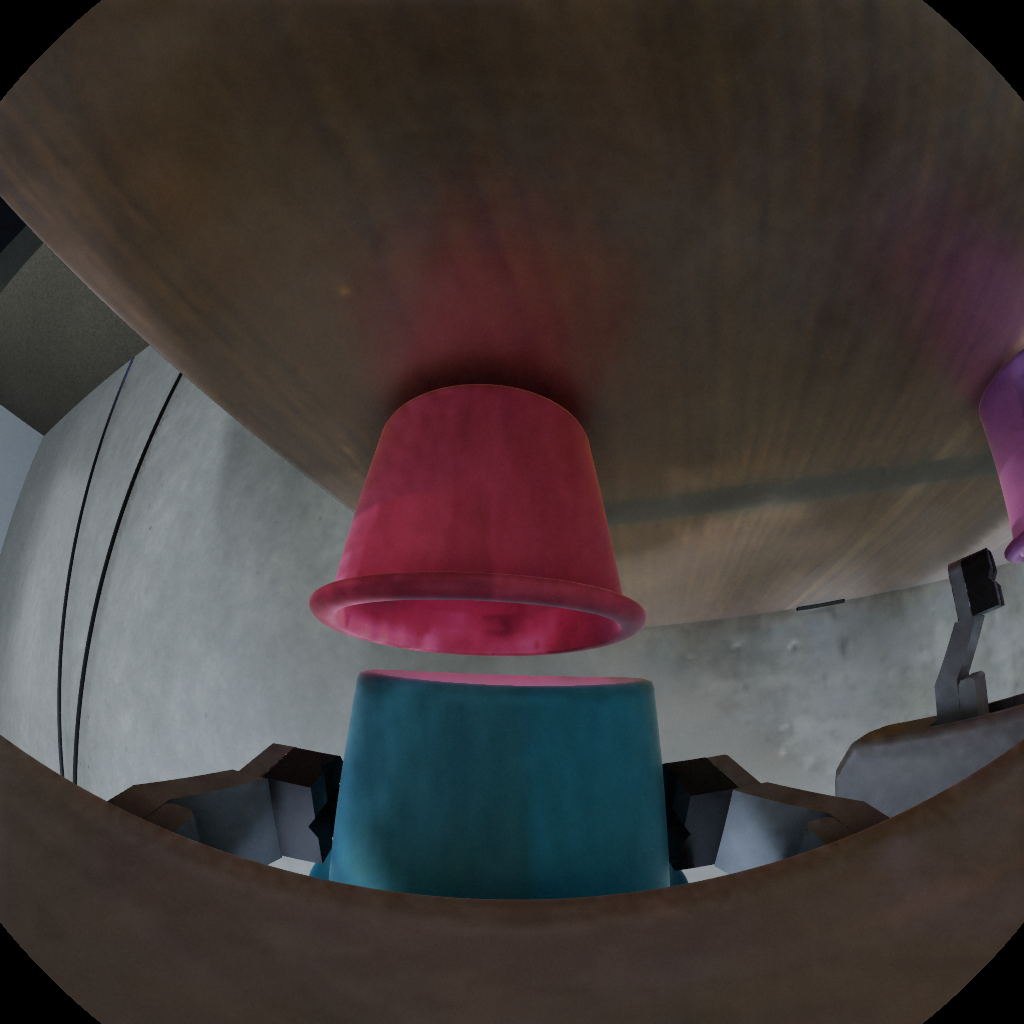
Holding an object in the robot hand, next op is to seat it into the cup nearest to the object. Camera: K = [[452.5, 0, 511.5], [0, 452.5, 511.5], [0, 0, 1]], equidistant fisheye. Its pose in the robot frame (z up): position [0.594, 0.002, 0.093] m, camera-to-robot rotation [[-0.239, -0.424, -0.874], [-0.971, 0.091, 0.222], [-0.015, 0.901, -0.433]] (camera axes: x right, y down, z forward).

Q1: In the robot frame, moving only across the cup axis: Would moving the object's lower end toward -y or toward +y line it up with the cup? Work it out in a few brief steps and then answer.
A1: Move to the right ≈ -6.2 mm, along [-0.29, -0.96, 0.00]
Move further from the camera ≈ 6.2 mm, along [-0.96, 0.29, 0.00]
y: -6.2 × -0.96 + 6.2 × 0.29 = 7.8 mm
Answer: +y

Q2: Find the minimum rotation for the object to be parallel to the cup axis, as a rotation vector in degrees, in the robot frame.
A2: [2, 6, 0]

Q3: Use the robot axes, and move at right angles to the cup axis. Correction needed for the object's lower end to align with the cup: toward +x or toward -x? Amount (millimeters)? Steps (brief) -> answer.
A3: Move to the right ≈ -6.2 mm, along [-0.29, -0.96, 0.00]
Move further from the camera ≈ 6.2 mm, along [-0.96, 0.29, 0.00]
x: -6.2 × -0.29 + 6.2 × -0.96 = -4.2 mm
Answer: 4.2 mm -x

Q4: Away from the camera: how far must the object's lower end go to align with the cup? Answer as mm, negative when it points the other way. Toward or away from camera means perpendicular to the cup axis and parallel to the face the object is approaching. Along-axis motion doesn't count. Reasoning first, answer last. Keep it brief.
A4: Leading end at (505, 678), cup at (476, 636)
Gap along the axis ≈ 9.4 mm
Pushed straight in, it lands at (506, 631)
Its miss has a component of 5.3 px nearer to the camera
Scale that way ≈ 0.85 px/mm
Offset = 5.3 / 0.85 = 6.2 mm
Answer: 6.2

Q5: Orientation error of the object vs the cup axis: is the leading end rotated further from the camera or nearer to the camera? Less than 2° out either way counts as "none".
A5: Nearer

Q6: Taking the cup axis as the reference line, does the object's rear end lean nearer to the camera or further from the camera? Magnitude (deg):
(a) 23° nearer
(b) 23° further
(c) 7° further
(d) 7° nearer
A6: c
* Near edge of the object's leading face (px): (512, 686)
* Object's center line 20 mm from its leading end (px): (502, 776)
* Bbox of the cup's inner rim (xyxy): [333, 601, 616, 654]
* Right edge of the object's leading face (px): (645, 677)
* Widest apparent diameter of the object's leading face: 296 px
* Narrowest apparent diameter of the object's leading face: 15 px
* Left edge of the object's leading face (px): (363, 668)
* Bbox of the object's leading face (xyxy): [357, 668, 653, 686]
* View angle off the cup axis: 80°
